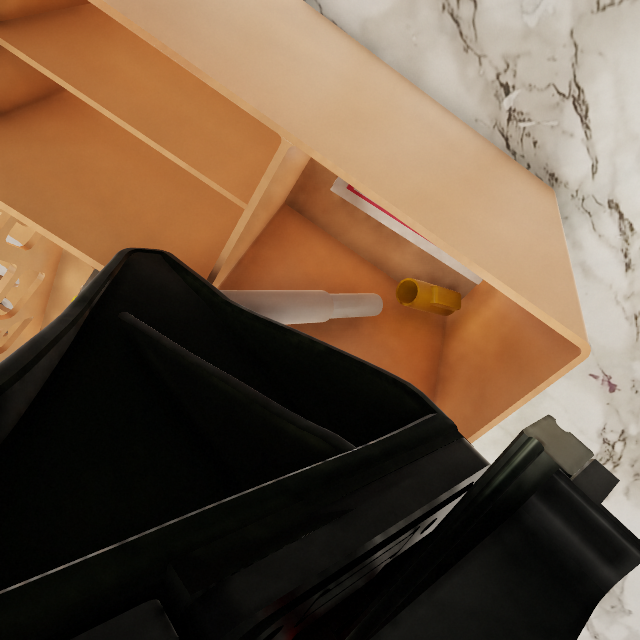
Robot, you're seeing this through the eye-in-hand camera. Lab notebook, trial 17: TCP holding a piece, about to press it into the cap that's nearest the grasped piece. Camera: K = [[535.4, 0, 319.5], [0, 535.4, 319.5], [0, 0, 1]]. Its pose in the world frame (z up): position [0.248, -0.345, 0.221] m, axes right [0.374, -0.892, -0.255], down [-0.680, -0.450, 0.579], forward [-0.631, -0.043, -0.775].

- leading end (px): [373, 304]
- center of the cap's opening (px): [407, 291]
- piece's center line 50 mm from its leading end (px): [261, 307]
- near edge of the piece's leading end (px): [382, 307]
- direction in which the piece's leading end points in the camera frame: [0.68, -0.04, 0.74]
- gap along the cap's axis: 12.5 mm
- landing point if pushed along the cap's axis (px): [394, 309]
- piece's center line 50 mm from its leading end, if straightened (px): [265, 279]

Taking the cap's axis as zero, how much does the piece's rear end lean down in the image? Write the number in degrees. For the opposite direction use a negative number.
9

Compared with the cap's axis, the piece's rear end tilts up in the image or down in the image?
down

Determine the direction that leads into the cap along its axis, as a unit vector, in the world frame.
[-0.30, -0.67, -0.68]

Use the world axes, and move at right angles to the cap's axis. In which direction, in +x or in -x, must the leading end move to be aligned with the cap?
+x

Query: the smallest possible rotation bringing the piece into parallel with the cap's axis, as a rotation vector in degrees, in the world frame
[-5, 6, -4]

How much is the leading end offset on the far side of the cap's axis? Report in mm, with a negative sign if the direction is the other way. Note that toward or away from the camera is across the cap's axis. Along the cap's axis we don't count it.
3.4

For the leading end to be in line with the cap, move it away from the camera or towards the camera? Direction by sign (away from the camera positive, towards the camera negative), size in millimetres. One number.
-3.4
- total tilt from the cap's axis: 9 degrees
